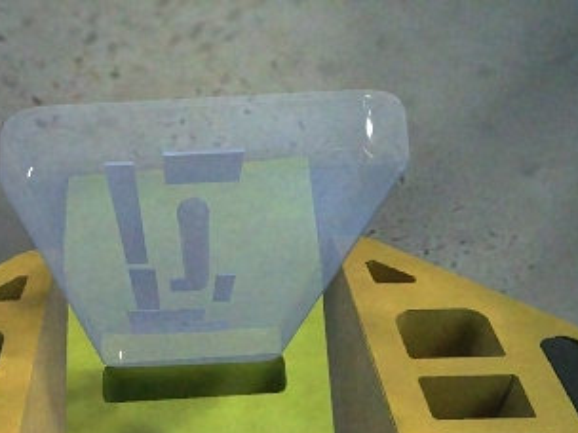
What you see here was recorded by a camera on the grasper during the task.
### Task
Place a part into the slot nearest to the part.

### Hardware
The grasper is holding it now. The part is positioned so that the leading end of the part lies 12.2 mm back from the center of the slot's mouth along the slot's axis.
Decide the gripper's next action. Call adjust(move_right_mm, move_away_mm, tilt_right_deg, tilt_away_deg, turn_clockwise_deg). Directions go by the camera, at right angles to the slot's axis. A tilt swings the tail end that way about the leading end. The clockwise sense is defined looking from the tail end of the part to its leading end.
adjust(-0.4, 0.4, -1, 25, 0)
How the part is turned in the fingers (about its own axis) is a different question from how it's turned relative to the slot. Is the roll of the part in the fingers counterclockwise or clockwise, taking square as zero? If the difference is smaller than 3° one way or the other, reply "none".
none
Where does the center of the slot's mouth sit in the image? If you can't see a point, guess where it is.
(193, 378)
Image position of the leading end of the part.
(190, 348)
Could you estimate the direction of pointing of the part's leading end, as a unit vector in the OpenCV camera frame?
[0.06, 0.14, 0.99]
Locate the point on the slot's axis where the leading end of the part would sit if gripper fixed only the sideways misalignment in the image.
(188, 347)
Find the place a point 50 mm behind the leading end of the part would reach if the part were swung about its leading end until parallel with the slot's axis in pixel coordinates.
(167, 185)
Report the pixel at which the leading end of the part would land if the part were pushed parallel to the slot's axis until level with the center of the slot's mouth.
(195, 379)
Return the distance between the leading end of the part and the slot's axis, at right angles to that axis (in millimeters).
1 mm
